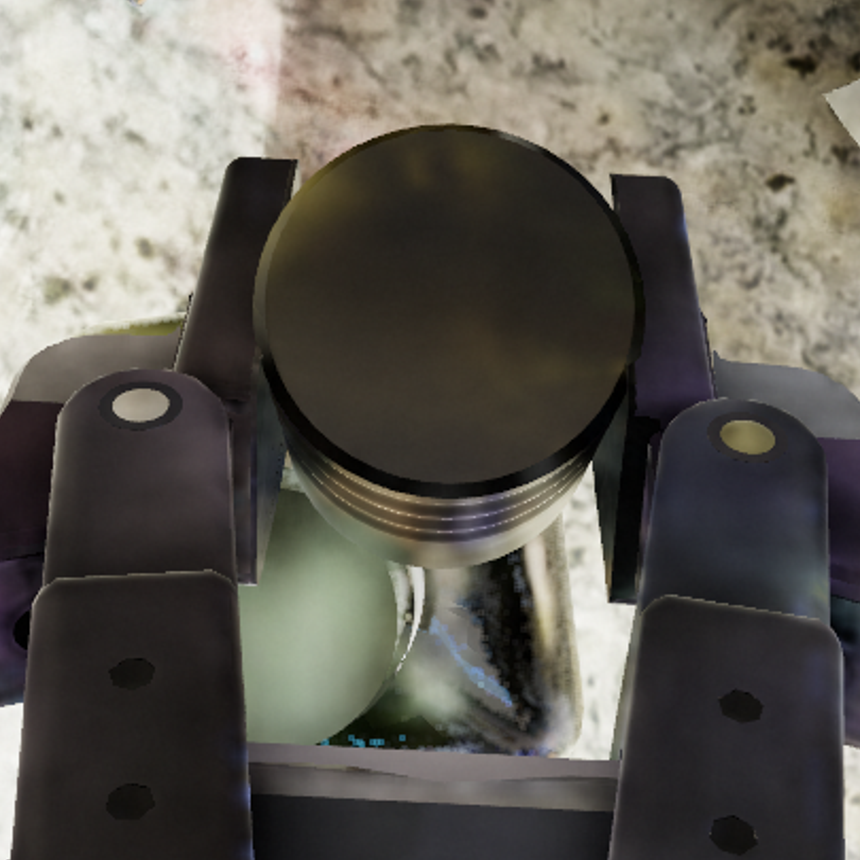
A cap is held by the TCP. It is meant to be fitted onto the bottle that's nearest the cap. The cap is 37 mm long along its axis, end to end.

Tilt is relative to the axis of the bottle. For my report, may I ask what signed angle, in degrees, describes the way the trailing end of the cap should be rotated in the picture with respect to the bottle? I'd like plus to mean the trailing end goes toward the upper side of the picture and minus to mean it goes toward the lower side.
-15°
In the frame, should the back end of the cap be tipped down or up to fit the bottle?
down
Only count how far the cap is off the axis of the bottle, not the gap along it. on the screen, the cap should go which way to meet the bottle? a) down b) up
a
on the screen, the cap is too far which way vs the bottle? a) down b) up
b
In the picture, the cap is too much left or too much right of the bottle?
Too much right
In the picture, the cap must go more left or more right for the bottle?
More left
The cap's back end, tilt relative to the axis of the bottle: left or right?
right
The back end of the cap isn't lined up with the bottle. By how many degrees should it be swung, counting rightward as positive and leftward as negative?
-2°
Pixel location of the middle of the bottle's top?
(264, 620)
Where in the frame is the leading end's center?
(439, 413)
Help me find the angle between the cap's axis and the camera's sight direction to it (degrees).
14 deg
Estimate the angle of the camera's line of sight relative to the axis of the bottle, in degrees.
11 deg
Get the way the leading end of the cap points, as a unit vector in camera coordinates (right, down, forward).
[-0.03, 0.29, 0.96]
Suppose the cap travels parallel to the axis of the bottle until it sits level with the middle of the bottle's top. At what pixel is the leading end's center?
(440, 411)
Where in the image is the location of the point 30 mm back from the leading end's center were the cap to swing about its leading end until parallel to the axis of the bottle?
(438, 425)
